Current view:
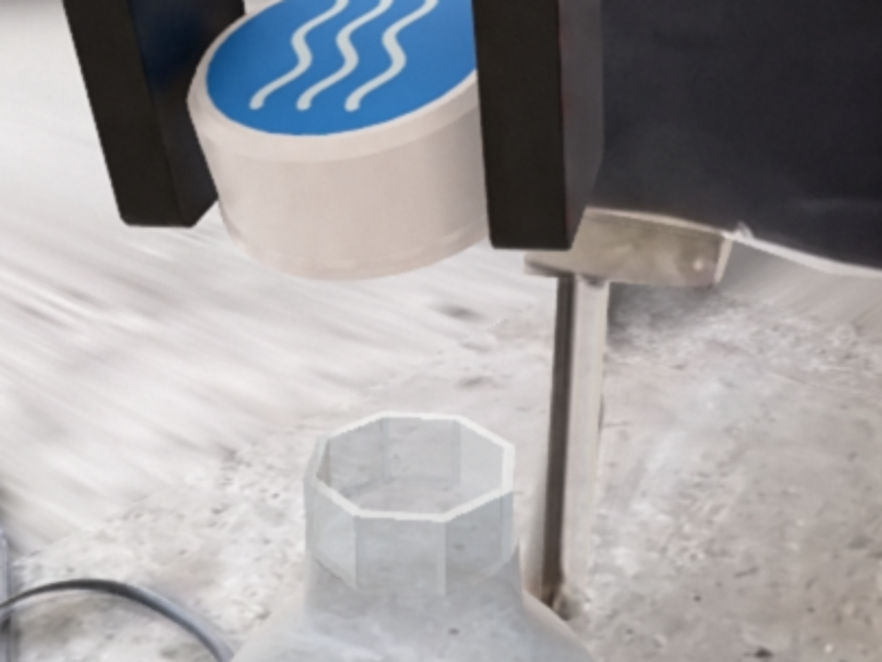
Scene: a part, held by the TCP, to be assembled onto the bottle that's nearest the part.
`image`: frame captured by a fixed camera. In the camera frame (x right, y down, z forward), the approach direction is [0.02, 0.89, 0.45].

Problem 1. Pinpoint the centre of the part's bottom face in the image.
(377, 173)
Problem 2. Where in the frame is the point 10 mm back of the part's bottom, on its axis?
(357, 86)
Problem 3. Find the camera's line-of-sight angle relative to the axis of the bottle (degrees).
59 deg
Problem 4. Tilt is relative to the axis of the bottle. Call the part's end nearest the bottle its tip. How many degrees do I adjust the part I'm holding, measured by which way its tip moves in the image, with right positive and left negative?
-10°
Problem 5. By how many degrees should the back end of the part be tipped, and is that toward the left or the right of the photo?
10°, toward the right.
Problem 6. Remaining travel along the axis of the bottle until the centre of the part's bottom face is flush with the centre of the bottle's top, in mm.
38.3 mm
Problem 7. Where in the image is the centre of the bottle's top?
(411, 461)
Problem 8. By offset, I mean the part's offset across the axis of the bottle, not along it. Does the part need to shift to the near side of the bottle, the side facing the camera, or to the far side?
far
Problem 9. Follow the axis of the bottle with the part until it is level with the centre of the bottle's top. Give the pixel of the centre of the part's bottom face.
(382, 501)
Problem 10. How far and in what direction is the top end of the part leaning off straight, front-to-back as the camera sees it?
18° toward the camera
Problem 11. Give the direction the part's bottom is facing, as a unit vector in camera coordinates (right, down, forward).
[0.19, 0.69, 0.69]
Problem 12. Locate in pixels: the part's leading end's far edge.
(369, 87)
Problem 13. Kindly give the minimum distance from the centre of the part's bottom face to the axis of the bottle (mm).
9.1 mm
